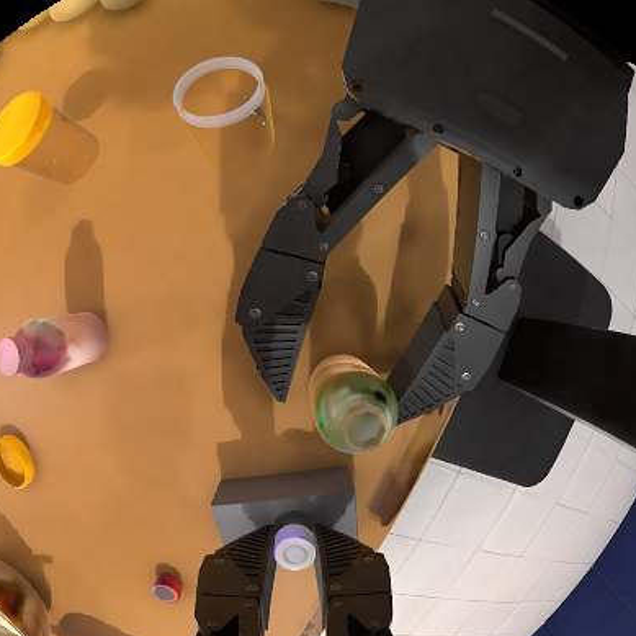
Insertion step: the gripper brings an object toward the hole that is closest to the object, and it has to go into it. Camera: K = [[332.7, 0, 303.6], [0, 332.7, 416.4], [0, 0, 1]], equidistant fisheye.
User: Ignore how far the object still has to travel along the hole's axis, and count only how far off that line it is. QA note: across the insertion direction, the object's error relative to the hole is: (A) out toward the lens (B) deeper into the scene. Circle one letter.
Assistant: B
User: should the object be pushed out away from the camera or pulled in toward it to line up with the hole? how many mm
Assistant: pulled in toward the camera, 6 mm
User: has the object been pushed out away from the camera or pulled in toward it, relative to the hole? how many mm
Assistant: pushed out away from the camera, 6 mm
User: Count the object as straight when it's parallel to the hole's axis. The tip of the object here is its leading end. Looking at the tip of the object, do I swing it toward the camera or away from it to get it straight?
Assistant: Toward
